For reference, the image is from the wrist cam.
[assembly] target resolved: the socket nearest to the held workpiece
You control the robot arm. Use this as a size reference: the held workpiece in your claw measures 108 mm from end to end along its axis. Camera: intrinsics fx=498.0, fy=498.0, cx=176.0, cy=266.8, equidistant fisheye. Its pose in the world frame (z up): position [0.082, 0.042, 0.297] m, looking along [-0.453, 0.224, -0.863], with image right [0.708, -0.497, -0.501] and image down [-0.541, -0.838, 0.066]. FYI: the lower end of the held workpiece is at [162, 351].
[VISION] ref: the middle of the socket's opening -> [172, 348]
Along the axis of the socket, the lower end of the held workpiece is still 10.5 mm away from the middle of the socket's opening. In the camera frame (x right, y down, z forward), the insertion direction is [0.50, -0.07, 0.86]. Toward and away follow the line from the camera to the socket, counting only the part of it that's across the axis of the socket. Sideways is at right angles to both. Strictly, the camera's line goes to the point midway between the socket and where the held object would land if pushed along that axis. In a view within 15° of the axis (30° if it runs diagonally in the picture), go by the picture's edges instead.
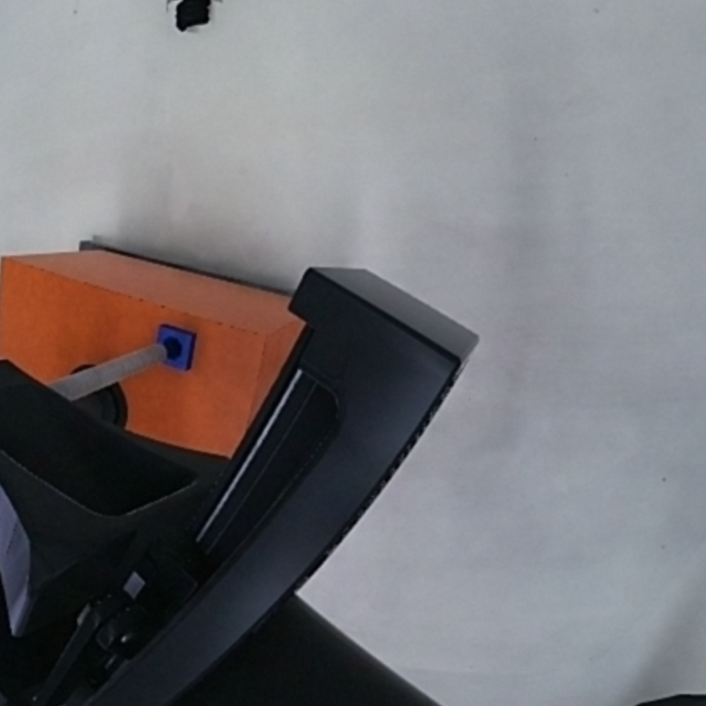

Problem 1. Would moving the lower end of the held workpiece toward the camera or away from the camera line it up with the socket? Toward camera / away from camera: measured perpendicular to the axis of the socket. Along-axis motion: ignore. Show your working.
Leading end at [162, 351], socket at [172, 348]
Gap along the axis ≈ 10.5 mm
Pushed straight in, it lands at [175, 346]
Its miss has a component of 3.5 px toward the camera
Scale that way ≈ 1.9 px/mm
Offset = 3.5 / 1.9 = 1.8 mm
So: Away

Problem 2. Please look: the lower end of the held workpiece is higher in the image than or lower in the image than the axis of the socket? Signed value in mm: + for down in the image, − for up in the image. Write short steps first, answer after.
Leading end at [162, 351], socket at [172, 348]
Gap along the axis ≈ 10.5 mm
Pushed straight in, it lands at [175, 346]
Its miss has a component of 0.6 px up in the image
Scale that way ≈ 2.26 px/mm
Offset = 0.6 / 2.26 = 0.3 mm
So: -0.3

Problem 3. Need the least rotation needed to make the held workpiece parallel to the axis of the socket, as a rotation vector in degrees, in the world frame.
[0, -1, 0]

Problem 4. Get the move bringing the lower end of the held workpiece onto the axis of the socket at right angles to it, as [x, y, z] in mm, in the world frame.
[-1.9, 0.1, 0.0]

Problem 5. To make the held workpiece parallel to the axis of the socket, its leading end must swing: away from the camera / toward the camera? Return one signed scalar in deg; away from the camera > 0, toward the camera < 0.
-1
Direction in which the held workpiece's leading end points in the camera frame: [0.49, -0.07, 0.87]
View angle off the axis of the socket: 33°
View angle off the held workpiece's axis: 33°
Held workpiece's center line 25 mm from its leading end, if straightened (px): [128, 365]
